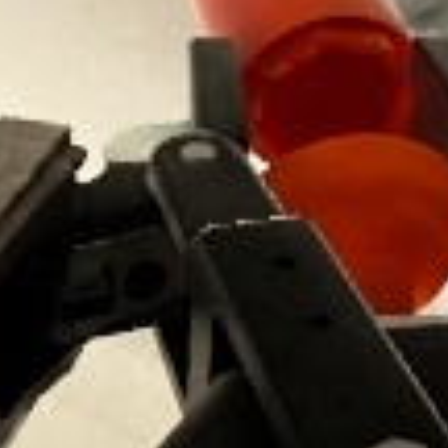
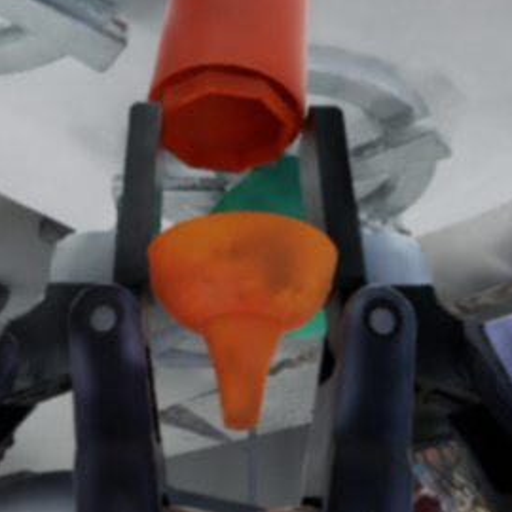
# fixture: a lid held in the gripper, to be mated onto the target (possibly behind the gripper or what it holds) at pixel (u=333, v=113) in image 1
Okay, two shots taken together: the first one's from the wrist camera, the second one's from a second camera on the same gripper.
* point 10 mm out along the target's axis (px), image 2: (223, 172)
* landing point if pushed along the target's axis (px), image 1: (312, 107)
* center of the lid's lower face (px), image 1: (348, 225)
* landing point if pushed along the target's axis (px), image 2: (241, 138)

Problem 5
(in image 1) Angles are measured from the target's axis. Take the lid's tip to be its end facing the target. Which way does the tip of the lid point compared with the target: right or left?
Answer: Right

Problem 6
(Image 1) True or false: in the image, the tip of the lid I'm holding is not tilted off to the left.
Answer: True
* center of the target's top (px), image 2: (224, 134)
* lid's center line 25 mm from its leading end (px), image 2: (247, 399)
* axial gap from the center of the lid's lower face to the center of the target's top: 2.86 cm
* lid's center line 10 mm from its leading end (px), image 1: (359, 276)
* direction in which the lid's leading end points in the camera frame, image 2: [-0.01, -0.77, 0.63]
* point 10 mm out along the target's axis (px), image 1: (346, 151)

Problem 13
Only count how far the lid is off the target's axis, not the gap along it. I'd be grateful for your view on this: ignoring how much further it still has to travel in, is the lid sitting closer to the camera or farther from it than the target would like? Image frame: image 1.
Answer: closer

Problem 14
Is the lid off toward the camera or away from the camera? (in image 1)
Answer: toward the camera
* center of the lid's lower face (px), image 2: (240, 260)

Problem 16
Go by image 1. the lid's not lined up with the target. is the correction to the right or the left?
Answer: to the right

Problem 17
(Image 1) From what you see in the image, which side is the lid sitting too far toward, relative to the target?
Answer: The left

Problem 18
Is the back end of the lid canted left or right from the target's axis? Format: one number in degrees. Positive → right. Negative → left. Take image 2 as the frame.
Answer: 3

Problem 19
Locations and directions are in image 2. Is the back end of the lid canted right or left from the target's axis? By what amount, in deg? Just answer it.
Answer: right, 3 degrees
